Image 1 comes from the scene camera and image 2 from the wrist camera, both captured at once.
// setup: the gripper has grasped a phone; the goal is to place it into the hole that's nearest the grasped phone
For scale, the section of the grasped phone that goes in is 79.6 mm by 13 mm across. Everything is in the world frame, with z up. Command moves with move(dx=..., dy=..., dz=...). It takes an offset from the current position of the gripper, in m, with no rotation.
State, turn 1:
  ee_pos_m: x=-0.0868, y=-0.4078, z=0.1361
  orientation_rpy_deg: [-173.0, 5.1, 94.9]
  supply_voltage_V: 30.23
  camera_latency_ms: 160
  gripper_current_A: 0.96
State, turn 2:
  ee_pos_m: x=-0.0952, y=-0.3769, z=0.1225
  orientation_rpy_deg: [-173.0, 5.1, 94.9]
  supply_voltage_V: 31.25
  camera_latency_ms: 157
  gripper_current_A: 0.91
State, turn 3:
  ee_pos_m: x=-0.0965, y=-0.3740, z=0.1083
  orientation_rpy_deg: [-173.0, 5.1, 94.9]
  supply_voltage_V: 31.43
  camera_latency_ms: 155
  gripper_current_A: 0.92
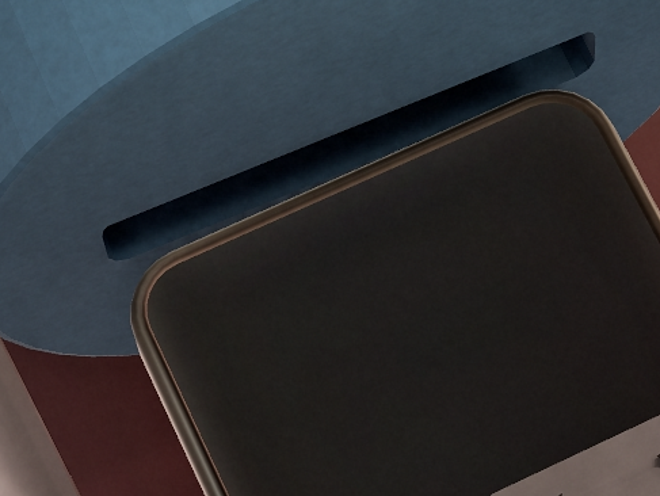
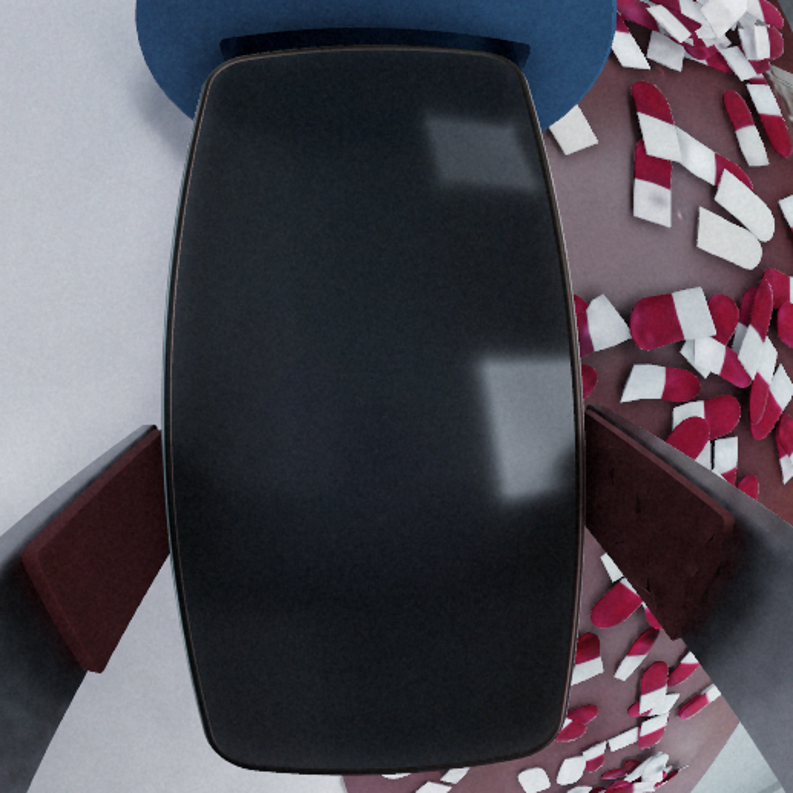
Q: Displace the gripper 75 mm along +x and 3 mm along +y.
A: move(dx=0.0750, dy=0.0030, dz=0.0000)
